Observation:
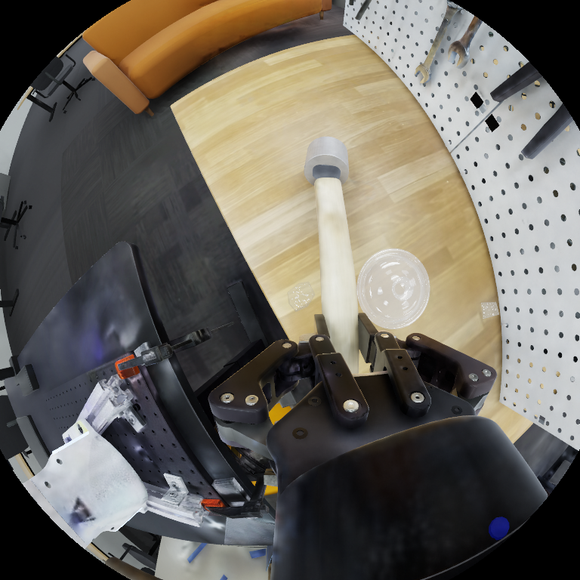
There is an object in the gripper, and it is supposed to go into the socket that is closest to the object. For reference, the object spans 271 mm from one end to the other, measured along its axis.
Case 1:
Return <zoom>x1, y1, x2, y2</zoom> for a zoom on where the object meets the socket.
<zoom>250, 140, 390, 280</zoom>
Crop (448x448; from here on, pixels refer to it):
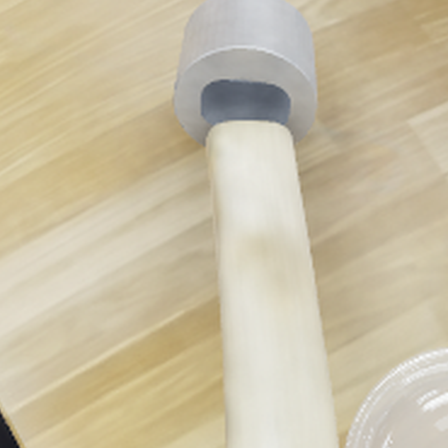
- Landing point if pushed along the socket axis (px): (248, 135)

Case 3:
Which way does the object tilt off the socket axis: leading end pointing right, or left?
Left

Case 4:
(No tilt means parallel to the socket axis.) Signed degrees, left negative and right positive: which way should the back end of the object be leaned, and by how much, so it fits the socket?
-7.3°
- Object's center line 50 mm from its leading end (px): (263, 261)
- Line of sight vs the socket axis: 36.0 degrees
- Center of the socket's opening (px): (245, 106)
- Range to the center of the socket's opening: 23.8 cm
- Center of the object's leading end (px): (248, 139)
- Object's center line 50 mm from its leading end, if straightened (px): (242, 250)
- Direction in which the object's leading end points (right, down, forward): [0.00, -0.94, 0.33]

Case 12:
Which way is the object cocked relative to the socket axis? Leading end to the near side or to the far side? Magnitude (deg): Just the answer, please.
Near side, 5.4 degrees

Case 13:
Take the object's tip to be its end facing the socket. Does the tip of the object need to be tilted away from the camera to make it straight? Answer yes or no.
yes

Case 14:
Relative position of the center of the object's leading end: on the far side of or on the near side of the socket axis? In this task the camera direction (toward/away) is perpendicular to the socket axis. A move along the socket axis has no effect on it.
Far side

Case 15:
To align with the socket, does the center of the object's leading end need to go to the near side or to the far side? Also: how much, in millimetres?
Near side, 12 mm
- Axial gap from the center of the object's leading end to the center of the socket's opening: 2 mm
